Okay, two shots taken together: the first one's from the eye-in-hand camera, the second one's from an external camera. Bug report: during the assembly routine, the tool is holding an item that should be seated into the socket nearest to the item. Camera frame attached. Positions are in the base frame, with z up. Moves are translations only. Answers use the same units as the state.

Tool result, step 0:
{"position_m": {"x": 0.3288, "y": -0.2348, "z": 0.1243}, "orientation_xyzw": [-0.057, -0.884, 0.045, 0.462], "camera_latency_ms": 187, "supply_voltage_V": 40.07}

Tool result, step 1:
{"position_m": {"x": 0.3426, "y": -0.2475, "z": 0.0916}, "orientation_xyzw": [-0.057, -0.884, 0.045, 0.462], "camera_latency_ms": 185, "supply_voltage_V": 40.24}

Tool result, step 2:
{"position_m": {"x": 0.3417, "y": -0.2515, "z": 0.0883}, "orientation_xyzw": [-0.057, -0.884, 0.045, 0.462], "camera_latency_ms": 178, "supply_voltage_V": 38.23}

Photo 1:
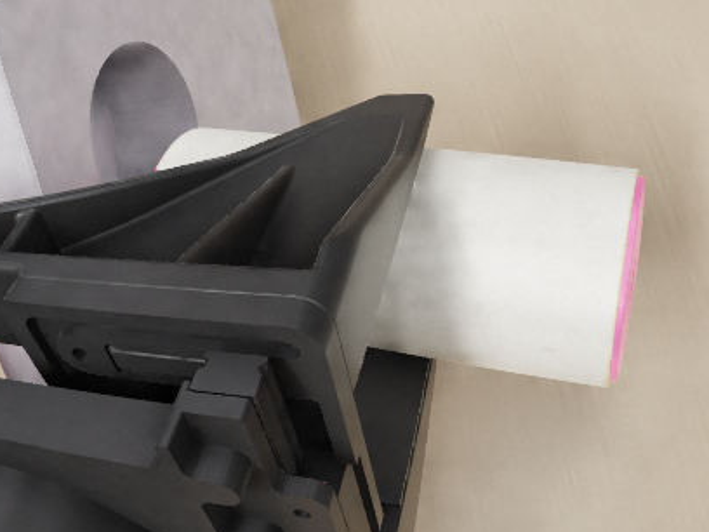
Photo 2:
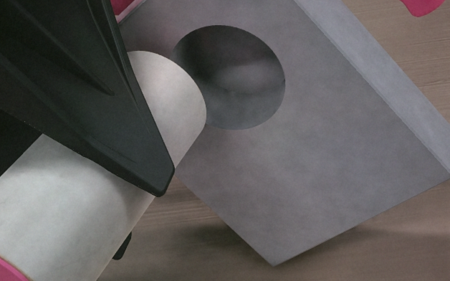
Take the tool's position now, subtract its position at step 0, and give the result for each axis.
{"x": 0.0129, "y": -0.0167, "z": -0.0360}
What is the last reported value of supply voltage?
38.23 V
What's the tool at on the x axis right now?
0.3417
